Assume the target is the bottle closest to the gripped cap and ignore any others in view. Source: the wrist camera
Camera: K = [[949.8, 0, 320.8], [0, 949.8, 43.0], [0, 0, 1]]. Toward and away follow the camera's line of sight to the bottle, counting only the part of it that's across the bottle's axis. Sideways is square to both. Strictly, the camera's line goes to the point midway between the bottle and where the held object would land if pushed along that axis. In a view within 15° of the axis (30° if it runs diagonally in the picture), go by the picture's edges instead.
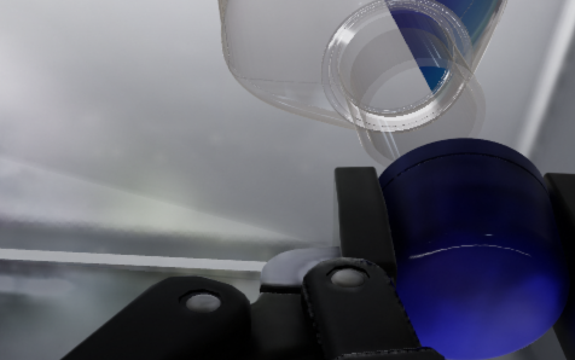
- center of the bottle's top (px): [421, 117]
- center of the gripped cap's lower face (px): [457, 206]
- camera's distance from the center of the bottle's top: 18.2 cm
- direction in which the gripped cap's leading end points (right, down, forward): [0.00, -0.55, 0.83]
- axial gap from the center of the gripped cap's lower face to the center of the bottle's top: 21 mm
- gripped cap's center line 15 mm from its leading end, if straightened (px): [483, 261]
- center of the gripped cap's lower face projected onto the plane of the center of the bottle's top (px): [428, 144]
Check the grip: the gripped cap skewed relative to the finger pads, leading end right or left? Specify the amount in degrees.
right, 1 degree
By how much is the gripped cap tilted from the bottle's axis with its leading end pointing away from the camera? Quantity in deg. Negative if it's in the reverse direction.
-3
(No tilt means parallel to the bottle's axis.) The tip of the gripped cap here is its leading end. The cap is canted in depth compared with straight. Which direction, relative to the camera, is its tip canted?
Toward the camera
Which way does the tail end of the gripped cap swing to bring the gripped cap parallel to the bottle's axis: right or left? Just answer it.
right
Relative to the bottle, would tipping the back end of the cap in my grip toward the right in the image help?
Yes
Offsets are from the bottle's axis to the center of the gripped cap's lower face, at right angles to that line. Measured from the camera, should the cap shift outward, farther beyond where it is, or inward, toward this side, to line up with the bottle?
Inward
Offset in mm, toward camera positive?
-6 mm
